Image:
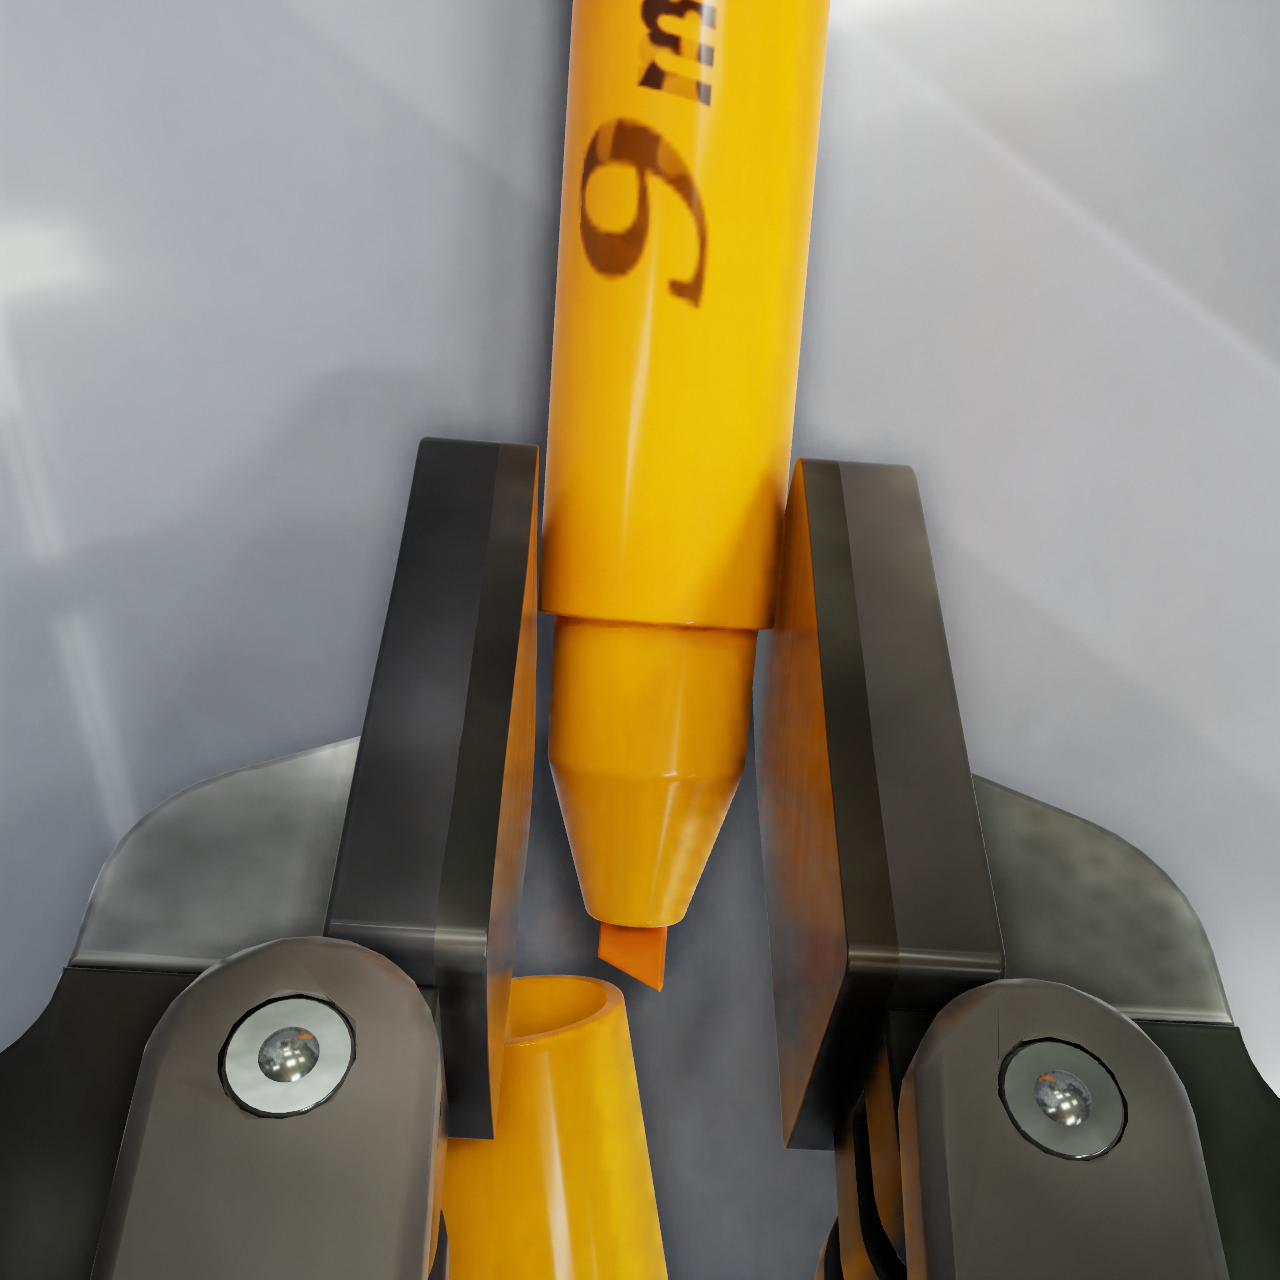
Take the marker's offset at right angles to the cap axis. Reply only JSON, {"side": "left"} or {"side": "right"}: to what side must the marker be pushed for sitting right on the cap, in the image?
{"side": "left"}
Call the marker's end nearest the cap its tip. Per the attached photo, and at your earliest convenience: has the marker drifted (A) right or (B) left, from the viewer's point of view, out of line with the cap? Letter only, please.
A
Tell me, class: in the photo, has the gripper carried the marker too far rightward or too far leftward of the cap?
It has carried it too far rightward.
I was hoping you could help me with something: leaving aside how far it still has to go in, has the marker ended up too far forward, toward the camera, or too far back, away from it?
forward
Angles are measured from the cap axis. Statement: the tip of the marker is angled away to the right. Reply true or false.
false
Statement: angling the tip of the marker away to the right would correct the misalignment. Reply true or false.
true
